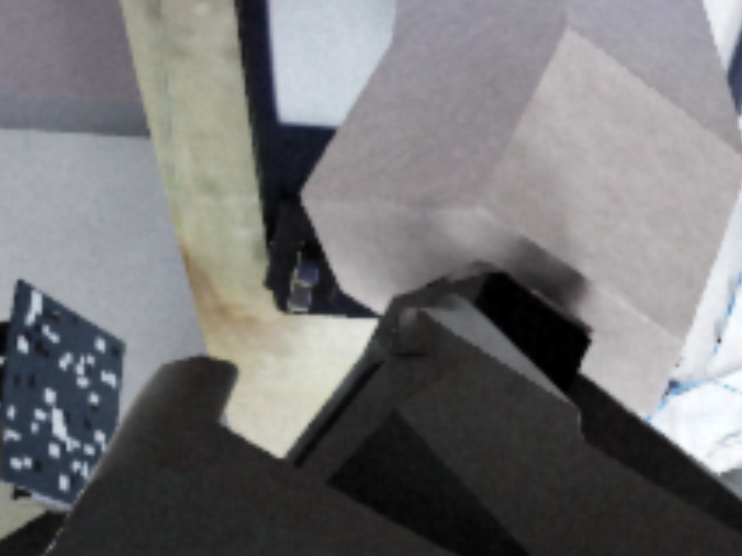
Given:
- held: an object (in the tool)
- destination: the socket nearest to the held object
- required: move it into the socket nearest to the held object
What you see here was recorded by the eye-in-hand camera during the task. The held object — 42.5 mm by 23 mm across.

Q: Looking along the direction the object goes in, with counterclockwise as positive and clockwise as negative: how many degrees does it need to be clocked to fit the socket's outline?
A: 7°

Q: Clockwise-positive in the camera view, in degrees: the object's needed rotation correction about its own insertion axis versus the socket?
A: -7°
